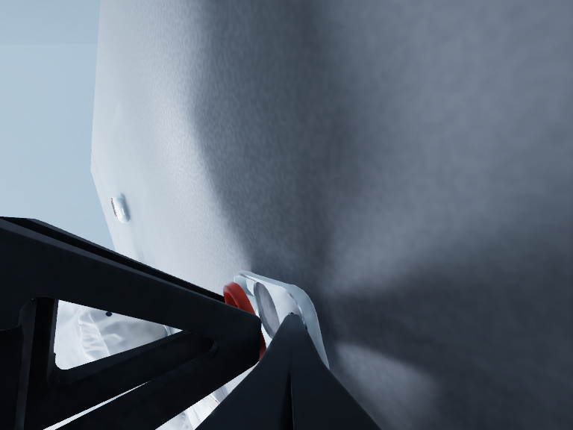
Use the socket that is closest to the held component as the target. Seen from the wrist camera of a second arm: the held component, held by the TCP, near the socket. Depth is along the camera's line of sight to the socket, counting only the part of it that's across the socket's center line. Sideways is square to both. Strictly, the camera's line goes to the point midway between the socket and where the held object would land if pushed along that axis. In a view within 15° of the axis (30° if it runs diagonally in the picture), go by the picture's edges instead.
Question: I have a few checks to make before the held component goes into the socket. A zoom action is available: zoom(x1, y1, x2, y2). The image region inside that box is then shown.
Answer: zoom(120, 140, 410, 430)
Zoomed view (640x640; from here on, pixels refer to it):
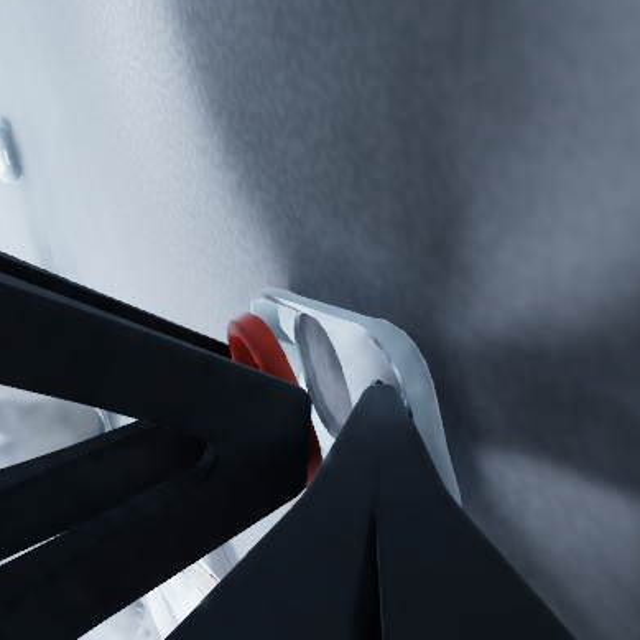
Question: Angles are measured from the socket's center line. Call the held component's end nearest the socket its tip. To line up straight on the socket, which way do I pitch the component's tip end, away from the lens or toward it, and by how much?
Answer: Away from the lens, 5°
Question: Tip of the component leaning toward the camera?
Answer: Yes
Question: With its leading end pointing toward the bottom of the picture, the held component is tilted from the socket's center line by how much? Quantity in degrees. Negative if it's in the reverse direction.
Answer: -2
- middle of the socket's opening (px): (332, 409)
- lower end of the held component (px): (284, 393)
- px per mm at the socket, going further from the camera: 2.2
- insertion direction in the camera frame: [0.83, -0.26, 0.50]
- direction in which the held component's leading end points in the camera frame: [0.84, -0.33, 0.43]
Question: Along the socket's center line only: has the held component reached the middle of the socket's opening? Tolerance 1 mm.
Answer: no
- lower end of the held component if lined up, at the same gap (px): (298, 426)
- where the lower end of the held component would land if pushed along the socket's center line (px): (319, 377)
